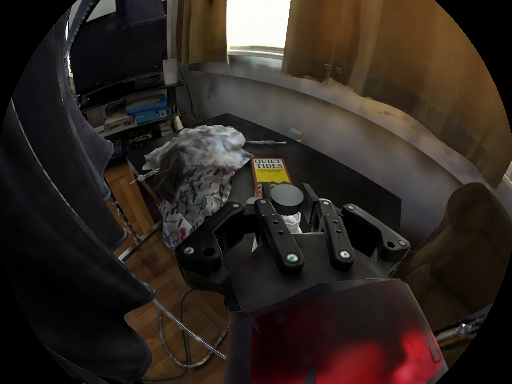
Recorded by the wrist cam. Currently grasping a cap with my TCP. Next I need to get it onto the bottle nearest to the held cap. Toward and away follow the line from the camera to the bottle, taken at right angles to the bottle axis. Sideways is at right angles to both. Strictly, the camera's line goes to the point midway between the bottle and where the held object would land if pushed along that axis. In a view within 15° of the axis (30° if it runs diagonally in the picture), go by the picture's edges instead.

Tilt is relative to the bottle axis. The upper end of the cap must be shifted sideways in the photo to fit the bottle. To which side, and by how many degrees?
Right, 5°

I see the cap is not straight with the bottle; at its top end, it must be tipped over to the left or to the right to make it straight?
It must be tipped to the right.

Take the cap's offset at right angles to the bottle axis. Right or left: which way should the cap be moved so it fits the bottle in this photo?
right

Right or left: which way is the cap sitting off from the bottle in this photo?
left
